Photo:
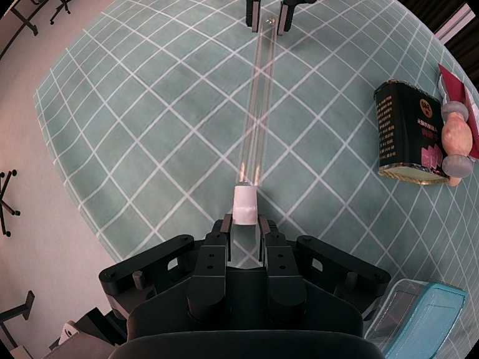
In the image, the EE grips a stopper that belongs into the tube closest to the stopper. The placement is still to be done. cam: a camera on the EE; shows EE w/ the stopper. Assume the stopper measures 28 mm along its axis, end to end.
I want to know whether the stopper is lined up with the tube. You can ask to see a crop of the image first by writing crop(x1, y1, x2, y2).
crop(190, 160, 290, 260)
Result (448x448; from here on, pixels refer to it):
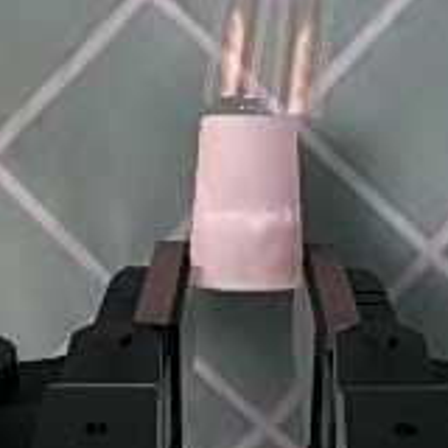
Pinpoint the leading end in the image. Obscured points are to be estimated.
[248, 117]
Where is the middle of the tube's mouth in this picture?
[261, 108]
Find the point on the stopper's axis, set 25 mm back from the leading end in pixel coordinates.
[246, 265]
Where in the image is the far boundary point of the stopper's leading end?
[248, 119]
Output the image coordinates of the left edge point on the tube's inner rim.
[208, 100]
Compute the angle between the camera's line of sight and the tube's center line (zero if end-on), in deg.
85°
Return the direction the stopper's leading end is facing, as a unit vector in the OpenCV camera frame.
[0.02, -1.00, 0.09]
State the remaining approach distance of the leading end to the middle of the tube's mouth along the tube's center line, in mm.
1.8 mm
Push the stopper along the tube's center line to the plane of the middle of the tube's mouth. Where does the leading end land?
[250, 106]
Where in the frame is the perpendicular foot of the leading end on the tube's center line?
[260, 118]
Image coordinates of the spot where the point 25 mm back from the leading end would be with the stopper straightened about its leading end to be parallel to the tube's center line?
[228, 264]
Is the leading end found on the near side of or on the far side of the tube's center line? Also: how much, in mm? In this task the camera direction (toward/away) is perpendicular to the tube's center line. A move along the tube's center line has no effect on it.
Can't tell exactly from this view: somewhere between 9.0 mm to the near side and 14.0 mm to the far side. A closer look or another angle would help.
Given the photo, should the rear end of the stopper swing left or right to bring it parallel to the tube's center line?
left
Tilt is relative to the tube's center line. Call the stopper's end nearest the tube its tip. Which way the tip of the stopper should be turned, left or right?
It should be turned to the right.
